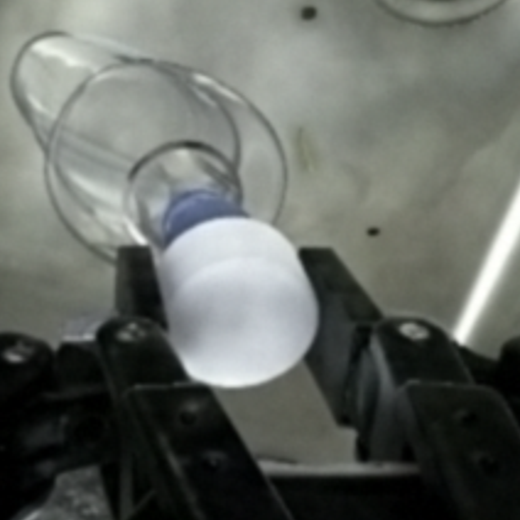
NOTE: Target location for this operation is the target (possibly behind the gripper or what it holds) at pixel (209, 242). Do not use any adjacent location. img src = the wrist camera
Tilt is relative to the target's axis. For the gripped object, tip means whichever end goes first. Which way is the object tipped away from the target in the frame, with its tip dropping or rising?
rising
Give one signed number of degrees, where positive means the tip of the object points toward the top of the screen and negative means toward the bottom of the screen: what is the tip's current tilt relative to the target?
10
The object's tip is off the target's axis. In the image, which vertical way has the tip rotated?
Up
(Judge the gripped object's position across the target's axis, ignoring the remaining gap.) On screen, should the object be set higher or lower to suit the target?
higher
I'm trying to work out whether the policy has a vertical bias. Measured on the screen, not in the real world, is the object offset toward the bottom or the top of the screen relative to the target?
Bottom
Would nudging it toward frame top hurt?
No
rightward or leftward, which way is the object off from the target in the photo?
rightward
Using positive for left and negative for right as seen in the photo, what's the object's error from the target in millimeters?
-3.0 mm
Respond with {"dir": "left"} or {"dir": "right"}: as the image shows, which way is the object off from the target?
{"dir": "right"}
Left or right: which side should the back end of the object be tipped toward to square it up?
Right
